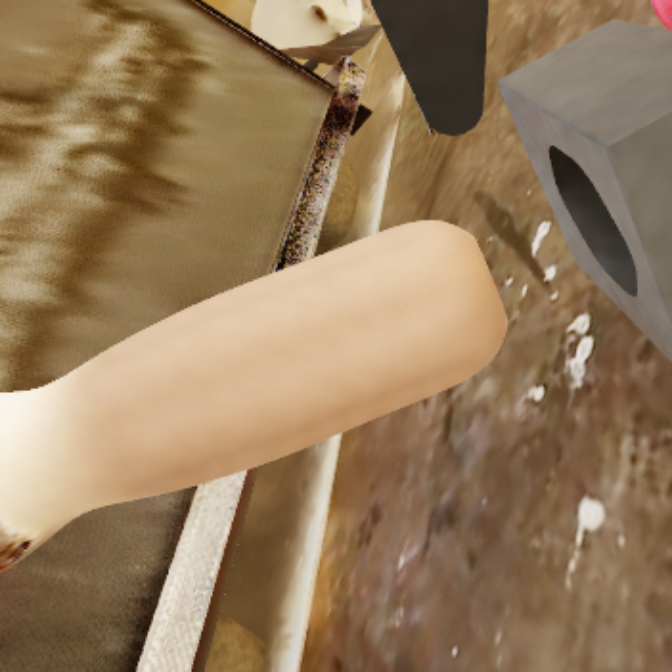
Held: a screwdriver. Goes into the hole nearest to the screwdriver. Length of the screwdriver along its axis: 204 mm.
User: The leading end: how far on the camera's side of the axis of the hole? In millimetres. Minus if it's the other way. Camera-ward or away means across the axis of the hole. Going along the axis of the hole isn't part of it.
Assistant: 0

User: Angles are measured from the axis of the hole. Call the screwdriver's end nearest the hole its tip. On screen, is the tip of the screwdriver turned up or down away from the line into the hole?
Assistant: down

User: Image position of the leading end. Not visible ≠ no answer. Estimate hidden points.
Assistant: (490, 278)

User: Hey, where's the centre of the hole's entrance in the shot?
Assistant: (591, 221)

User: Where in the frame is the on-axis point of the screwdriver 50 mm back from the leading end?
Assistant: (240, 380)

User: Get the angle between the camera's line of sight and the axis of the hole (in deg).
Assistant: 78°

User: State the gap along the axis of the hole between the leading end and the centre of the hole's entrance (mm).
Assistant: 23 mm

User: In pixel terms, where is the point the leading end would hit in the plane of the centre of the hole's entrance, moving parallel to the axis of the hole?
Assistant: (592, 222)

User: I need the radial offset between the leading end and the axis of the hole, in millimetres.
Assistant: 0 mm
